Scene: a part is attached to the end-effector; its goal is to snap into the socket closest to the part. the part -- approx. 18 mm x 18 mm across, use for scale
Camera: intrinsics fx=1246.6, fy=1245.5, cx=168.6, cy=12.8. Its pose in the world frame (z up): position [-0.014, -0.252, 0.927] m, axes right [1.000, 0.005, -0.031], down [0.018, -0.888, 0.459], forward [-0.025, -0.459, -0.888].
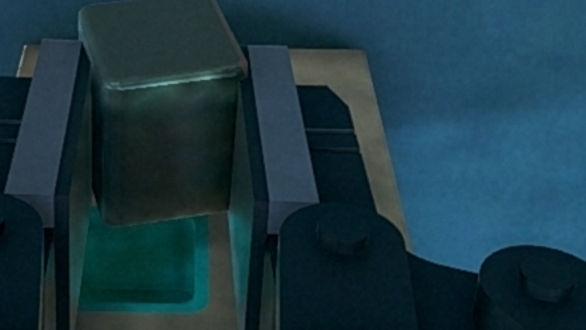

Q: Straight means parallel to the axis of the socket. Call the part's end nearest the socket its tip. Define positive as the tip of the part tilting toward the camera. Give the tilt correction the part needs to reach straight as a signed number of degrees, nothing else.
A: 6
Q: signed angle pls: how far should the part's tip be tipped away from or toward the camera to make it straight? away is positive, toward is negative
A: -6°
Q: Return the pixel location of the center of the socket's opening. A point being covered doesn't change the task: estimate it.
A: [125, 256]
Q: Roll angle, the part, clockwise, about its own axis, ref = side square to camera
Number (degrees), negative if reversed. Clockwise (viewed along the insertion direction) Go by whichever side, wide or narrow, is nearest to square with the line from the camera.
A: -15
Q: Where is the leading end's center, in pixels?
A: [156, 177]
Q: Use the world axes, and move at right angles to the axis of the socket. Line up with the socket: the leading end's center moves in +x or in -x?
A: -x
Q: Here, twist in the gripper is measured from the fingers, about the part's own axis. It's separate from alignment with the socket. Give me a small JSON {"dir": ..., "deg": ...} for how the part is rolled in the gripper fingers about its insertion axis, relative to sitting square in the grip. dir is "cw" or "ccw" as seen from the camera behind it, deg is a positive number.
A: {"dir": "ccw", "deg": 15}
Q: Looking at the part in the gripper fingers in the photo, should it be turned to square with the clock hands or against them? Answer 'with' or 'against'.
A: with
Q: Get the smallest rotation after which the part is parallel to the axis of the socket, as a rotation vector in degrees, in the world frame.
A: [-6, 0, 2]
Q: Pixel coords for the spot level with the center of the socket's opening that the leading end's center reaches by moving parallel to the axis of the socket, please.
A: [156, 255]
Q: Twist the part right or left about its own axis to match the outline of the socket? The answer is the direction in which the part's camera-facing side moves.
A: Left
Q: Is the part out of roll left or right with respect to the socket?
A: Right
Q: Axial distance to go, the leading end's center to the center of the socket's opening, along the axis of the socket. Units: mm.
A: 13 mm
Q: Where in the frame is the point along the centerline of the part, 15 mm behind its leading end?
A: [159, 86]
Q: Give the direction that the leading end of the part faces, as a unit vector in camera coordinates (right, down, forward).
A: [-0.03, 0.84, 0.54]
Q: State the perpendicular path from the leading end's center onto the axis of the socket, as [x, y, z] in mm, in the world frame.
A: [-4.3, 0.0, 0.3]
